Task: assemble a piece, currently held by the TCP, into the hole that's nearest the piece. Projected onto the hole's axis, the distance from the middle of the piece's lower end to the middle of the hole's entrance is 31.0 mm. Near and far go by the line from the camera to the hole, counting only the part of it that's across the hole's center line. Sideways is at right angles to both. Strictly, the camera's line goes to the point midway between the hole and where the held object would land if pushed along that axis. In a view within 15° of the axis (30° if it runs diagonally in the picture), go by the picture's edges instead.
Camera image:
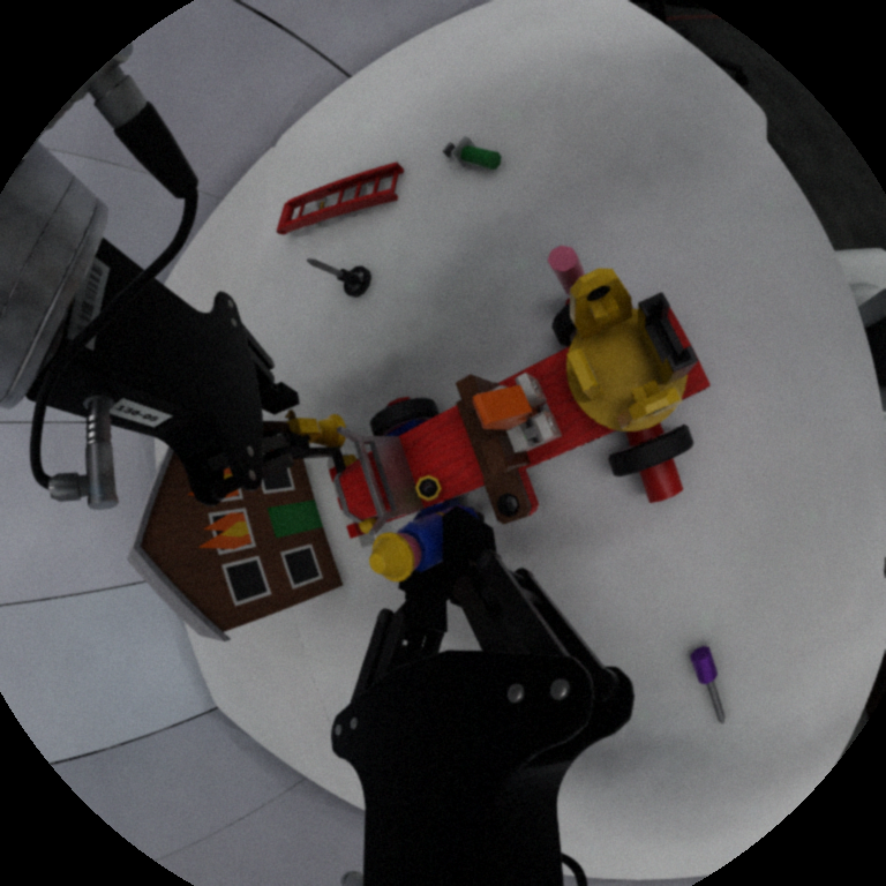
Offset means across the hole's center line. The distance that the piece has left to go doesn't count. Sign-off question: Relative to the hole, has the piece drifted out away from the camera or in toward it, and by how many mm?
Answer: Out away from the camera, 1.8 mm
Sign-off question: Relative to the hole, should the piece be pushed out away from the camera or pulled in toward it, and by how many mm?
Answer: In toward the camera, 1.8 mm
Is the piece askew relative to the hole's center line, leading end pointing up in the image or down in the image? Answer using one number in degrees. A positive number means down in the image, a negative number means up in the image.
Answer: 1
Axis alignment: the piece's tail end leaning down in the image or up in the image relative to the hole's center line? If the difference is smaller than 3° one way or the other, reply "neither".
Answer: neither
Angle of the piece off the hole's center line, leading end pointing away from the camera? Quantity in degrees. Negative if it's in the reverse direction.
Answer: 0
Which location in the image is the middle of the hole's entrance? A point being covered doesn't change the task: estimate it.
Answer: [508, 505]
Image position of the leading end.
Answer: [480, 517]
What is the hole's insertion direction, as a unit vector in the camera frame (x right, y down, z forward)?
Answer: [0.51, -0.02, 0.86]
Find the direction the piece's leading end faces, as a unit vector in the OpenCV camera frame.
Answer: [0.52, -0.01, 0.86]
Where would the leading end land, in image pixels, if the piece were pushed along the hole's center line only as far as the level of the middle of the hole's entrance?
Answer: [504, 505]
